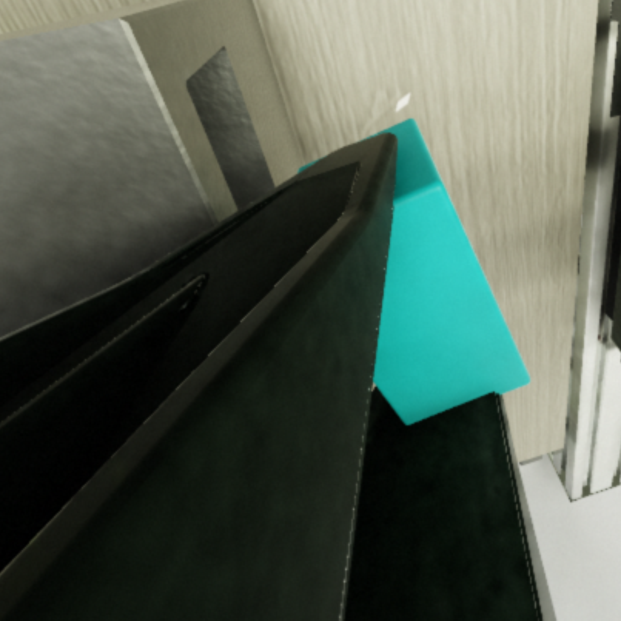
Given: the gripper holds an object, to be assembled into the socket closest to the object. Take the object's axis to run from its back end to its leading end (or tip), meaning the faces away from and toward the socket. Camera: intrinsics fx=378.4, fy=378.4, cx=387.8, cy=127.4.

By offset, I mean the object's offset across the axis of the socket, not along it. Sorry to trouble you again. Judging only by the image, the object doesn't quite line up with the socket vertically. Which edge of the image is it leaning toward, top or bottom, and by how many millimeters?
Bottom, 29 mm
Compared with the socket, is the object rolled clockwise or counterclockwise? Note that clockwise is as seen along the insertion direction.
clockwise
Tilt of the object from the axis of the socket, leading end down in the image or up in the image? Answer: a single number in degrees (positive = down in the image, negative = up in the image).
8
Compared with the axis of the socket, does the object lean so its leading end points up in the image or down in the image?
down
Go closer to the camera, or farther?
Farther.
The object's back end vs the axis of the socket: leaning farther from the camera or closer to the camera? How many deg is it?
closer, 12 deg
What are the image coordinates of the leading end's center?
(350, 296)
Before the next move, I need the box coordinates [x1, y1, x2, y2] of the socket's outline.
[184, 45, 290, 319]
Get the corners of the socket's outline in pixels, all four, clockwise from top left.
(184, 82), (224, 45), (290, 230), (284, 319)
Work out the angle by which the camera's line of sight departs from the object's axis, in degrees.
72 deg
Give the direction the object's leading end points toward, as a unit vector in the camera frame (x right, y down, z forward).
[-0.91, 0.41, 0.08]
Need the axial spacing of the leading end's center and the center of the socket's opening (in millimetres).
16 mm
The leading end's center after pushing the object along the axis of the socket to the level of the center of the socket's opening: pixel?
(271, 319)
